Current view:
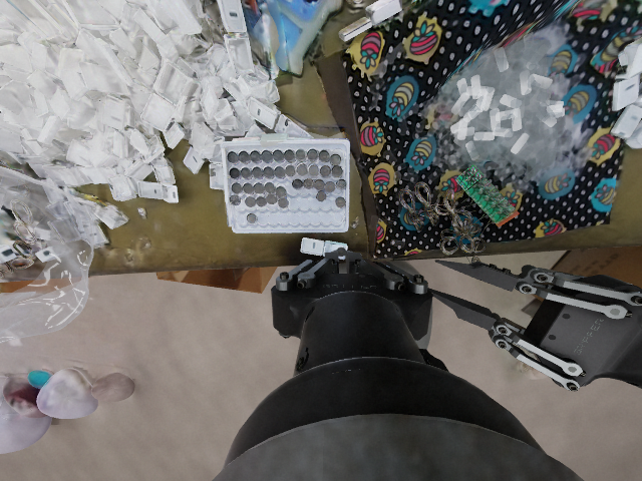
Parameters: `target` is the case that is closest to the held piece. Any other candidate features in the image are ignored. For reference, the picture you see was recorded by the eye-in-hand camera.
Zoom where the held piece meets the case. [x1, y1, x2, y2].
[290, 190, 400, 300]
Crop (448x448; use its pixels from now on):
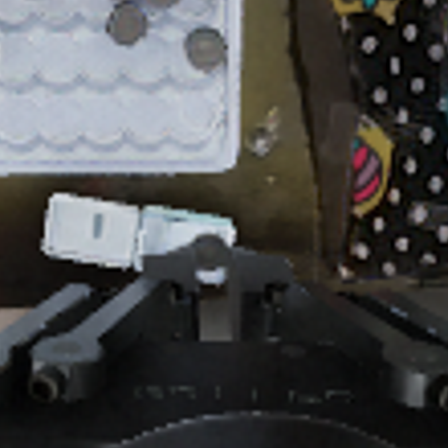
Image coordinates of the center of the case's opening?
x=183, y=248
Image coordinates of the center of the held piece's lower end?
x=207, y=249
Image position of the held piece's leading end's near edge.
x=205, y=230
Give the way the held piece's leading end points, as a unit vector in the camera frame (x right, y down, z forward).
[0.05, -0.39, 0.92]
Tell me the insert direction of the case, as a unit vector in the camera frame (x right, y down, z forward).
[0.04, -0.26, 0.96]
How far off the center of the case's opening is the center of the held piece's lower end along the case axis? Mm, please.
Hard to tell at this size: roughly 0 to 21 mm. A closer look would help.
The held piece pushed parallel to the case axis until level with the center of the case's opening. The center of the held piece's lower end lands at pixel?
x=205, y=236
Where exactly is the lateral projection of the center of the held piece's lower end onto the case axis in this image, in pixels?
x=185, y=262
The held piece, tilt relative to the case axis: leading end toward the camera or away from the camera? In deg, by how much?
Hard to tell from this view: somewhere between 73 deg toward and 3 deg away. I'd look again from closer, or from another side.
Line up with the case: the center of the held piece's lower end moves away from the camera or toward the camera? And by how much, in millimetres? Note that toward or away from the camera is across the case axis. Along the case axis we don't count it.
Away, 2.9 mm
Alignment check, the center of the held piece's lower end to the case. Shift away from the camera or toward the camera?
Away
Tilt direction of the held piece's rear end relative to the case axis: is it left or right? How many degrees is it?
Can't tell exactly from this view: somewhere between 67 deg left and 9 deg right. I'd look again from closer, or from another side.
